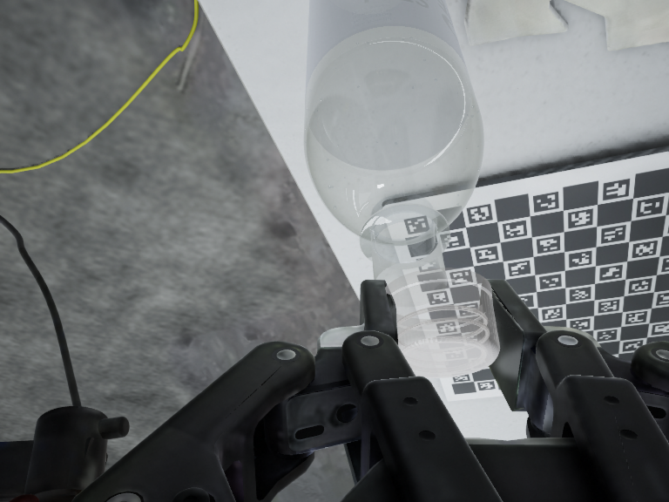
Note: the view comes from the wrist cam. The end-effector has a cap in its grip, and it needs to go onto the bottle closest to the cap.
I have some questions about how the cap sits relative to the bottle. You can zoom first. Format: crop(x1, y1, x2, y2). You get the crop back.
crop(250, 120, 550, 420)
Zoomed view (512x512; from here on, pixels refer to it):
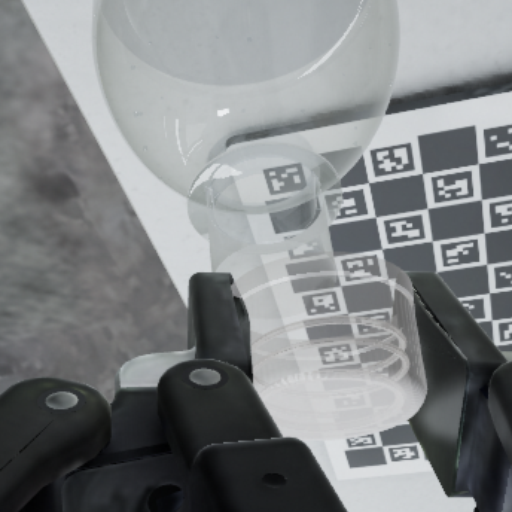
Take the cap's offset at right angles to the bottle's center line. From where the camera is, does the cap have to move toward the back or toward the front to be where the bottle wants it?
back
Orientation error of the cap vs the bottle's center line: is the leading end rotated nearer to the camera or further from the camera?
nearer
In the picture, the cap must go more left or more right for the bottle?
More left
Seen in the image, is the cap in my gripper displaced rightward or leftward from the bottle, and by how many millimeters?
Rightward, 7.0 mm
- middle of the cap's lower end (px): (317, 299)
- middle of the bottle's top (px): (265, 209)
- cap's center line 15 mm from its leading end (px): (326, 382)
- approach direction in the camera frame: [-0.01, -0.73, 0.68]
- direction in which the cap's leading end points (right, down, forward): [0.00, -0.85, 0.53]
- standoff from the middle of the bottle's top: 34.2 mm
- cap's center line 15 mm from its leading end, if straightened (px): (329, 374)
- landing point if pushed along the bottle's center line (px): (294, 157)
